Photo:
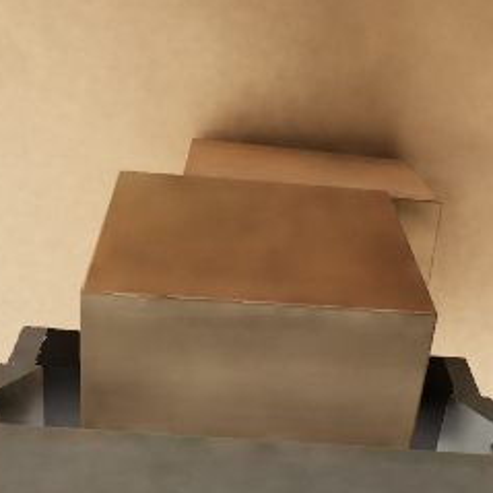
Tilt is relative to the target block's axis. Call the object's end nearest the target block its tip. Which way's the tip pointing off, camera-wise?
Toward the camera.

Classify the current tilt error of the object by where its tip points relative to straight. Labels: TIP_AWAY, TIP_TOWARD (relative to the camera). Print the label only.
TIP_TOWARD

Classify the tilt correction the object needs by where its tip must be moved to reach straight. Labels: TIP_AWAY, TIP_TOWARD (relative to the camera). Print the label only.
TIP_AWAY

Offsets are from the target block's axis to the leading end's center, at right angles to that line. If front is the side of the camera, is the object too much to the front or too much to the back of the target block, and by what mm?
Too much to the front, 5 mm.

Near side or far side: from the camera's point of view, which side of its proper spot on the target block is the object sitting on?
Near side

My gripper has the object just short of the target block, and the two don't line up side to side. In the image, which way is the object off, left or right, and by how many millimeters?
Left, 13 mm

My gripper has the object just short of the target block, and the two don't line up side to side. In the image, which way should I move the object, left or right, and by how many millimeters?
Right, 13 mm

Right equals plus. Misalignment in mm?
-13 mm
